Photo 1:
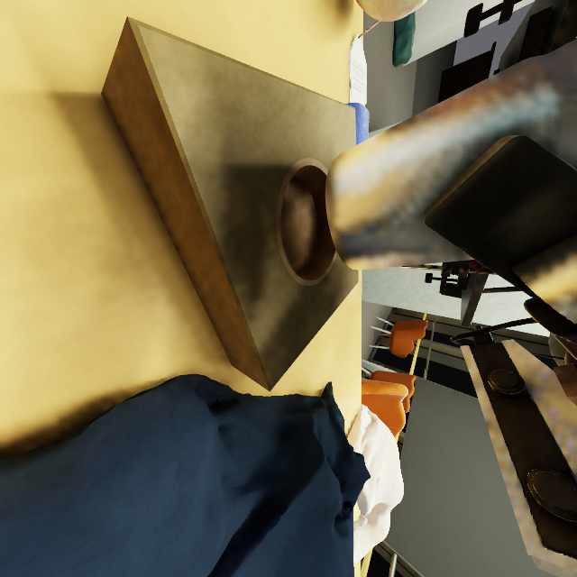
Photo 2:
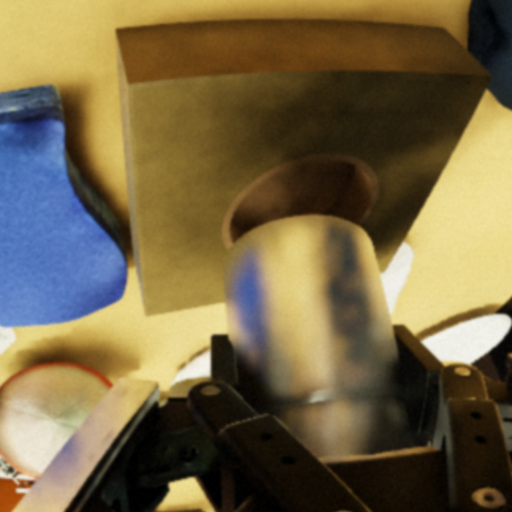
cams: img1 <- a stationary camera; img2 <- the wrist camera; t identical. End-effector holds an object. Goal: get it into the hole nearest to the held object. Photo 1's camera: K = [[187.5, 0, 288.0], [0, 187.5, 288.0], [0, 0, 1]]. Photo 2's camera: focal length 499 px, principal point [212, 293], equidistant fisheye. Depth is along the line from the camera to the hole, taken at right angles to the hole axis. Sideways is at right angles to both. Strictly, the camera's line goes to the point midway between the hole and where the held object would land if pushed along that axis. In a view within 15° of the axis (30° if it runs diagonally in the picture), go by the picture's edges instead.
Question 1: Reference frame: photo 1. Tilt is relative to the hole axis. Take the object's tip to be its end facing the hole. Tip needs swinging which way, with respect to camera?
Away from the camera.

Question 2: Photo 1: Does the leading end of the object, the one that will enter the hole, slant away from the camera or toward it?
toward

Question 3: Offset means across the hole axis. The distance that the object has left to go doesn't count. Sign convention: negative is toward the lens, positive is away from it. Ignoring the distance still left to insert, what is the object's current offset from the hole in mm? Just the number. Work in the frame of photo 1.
6.1

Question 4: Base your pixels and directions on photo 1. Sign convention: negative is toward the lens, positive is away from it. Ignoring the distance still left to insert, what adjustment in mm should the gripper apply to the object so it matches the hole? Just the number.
-6.1

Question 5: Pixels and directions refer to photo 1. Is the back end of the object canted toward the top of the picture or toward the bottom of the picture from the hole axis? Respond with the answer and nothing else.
up
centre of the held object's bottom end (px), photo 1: [343, 218]
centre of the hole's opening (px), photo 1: [316, 227]
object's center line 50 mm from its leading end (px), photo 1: [484, 179]
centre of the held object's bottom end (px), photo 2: [295, 247]
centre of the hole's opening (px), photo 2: [302, 215]
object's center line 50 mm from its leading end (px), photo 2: [317, 387]
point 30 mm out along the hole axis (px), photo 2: [332, 282]
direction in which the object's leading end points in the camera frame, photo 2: [-0.08, -0.92, 0.38]
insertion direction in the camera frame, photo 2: [-0.24, -0.83, 0.50]
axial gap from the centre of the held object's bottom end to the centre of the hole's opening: 12.2 mm
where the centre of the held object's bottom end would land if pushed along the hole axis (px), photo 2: [284, 221]
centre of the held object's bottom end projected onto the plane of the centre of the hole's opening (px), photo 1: [321, 220]
